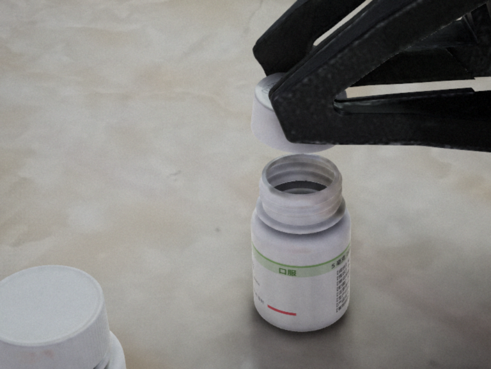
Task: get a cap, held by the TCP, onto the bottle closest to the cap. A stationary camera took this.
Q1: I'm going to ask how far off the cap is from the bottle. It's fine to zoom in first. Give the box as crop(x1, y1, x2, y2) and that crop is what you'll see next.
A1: crop(210, 90, 350, 230)
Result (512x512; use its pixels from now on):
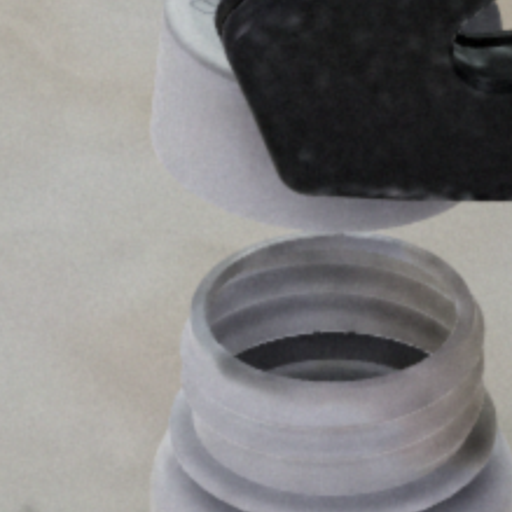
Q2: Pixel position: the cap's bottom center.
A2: (323, 140)
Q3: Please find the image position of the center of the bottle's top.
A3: (333, 305)
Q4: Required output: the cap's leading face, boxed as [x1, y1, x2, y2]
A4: [150, 53, 496, 234]
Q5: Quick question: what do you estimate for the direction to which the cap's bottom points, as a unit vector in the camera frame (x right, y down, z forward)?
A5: [-0.04, 0.82, 0.56]
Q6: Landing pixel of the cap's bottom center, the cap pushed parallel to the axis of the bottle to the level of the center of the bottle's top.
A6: (324, 287)
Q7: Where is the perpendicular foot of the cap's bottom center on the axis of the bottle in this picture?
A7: (331, 157)
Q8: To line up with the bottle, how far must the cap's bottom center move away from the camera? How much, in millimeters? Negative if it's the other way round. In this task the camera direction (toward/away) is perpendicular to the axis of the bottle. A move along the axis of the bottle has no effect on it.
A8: -2.4
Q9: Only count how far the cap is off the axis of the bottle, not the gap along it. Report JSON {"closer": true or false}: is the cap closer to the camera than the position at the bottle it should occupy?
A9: {"closer": false}
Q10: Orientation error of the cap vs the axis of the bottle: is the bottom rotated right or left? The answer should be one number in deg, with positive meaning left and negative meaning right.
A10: 4
